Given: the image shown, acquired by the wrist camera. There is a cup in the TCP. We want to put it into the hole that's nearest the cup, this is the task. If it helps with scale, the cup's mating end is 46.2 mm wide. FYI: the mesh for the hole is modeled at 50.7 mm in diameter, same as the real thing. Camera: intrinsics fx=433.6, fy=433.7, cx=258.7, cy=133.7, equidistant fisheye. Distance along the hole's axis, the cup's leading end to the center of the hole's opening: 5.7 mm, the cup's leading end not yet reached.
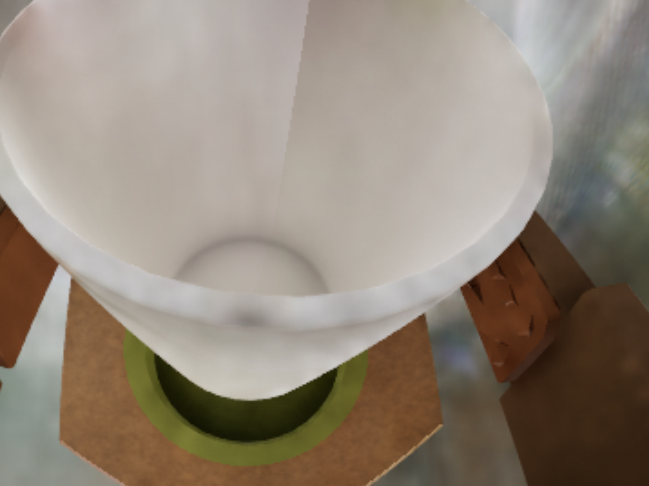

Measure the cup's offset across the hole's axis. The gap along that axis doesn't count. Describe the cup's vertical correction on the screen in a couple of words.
Move it down
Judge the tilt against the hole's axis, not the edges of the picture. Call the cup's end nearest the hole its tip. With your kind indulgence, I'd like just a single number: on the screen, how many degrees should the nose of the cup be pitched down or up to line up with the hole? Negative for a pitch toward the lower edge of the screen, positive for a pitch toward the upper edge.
+8°
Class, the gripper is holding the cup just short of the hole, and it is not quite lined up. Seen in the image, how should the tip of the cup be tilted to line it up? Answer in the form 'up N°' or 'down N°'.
up 8°
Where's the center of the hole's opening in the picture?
(245, 344)
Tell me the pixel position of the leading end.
(248, 312)
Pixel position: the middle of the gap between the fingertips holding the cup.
(259, 170)
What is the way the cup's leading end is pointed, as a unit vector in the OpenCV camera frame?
[-0.05, 0.71, 0.71]
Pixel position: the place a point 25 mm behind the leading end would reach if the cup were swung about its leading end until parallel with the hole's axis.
(246, 280)
